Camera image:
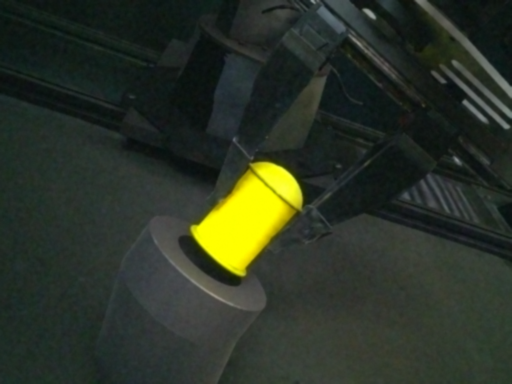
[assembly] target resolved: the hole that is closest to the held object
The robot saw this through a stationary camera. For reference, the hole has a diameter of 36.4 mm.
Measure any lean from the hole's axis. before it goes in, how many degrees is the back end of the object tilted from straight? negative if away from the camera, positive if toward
-6°
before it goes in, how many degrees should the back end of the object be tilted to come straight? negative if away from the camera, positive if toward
+6°
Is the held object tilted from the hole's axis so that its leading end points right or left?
Left
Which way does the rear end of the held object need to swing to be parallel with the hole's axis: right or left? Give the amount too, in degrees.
5° left
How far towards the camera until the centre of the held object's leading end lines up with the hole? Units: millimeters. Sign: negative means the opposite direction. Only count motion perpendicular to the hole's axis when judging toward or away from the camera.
-0.3
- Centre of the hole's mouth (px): (210, 260)
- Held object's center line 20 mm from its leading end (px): (245, 220)
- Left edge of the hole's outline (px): (179, 236)
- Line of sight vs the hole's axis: 71°
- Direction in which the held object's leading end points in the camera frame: [-0.67, 0.74, 0.09]
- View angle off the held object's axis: 78°
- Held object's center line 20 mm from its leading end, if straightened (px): (242, 218)
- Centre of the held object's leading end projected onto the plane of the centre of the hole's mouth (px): (210, 260)
